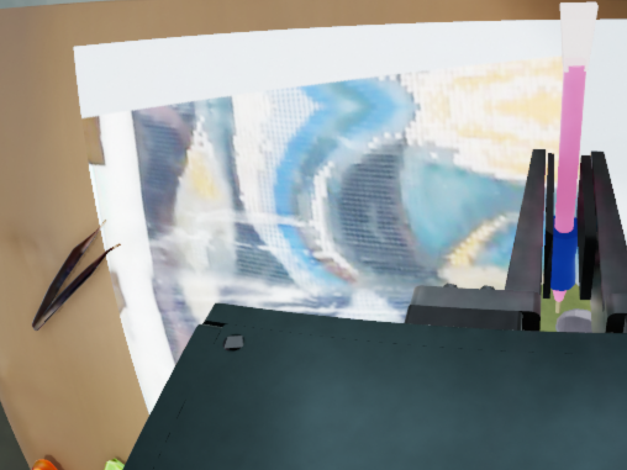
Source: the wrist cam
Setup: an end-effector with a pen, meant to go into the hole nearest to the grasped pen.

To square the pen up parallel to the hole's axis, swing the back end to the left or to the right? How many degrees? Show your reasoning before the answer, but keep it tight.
Leading end at (557, 311)
50 mm back along its center line: (564, 217)
If it were straight, that would be at (564, 212)
The difference has a component of 0.9 px to the right
At about 3.1 px/mm, that's 0.9 / 3.1 = 0.3 mm
Its back end leans asin(0.3 / 50) = 0° that way
Final answer: 0 degrees
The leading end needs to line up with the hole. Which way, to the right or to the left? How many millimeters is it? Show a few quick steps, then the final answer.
Leading end at (557, 311), hole at (578, 326)
Gap along the axis ≈ 13.4 mm
Pushed straight in, it lands at (556, 332)
Its miss has a component of 21.7 px to the left
Scale that way ≈ 2.54 px/mm
Offset = 21.7 / 2.54 = 8.5 mm
Final answer: Right, 8.5 mm
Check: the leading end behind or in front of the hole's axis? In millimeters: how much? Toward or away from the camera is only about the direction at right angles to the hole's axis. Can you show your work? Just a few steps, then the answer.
Leading end at (557, 311), hole at (578, 326)
Gap along the axis ≈ 13.4 mm
Pushed straight in, it lands at (556, 332)
Its miss has a component of 8.4 px toward the viewer
Scale that way ≈ 1.96 px/mm
Offset = 8.4 / 1.96 = 4.3 mm
Final answer: In front, 4.3 mm
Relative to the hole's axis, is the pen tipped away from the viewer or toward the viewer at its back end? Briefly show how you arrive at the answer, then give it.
Leading end at (557, 311)
50 mm back along its center line: (564, 217)
If it were straight, that would be at (564, 212)
The difference has a component of 4.8 px toward the viewer
At about 2.05 px/mm, that's 4.8 / 2.05 = 2.3 mm
Its back end leans asin(2.3 / 50) = 3° that way, so its leading end points away from the viewer
Final answer: Toward
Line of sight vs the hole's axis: 39 degrees
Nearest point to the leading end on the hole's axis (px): (581, 304)
